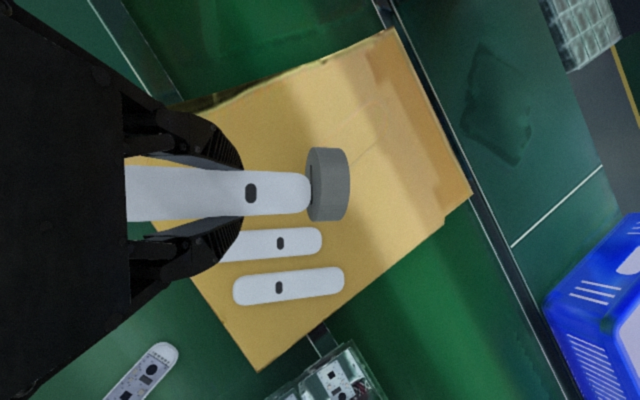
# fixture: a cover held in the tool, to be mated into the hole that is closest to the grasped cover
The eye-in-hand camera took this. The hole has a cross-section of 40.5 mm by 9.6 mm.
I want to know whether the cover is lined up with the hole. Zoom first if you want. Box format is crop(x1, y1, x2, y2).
crop(130, 70, 340, 280)
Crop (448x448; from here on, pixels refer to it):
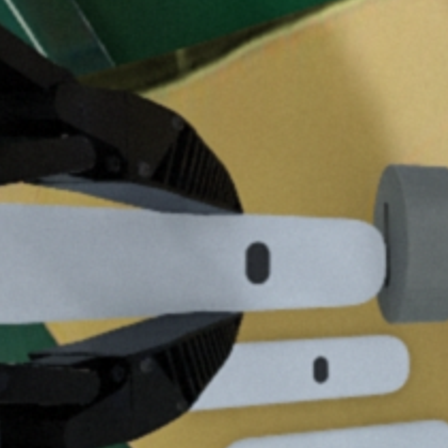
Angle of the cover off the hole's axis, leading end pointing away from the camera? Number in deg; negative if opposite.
15
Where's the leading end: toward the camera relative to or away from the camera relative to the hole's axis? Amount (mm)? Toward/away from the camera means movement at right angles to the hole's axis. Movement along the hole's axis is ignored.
Can't tell exactly from this view: somewhere between 19 mm toward and 0 mm. A closer look or another angle would help.
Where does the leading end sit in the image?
[385, 262]
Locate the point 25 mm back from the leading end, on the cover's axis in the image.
[335, 262]
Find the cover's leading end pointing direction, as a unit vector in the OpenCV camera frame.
[0.86, -0.02, 0.51]
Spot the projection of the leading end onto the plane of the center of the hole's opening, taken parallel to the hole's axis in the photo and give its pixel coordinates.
[388, 262]
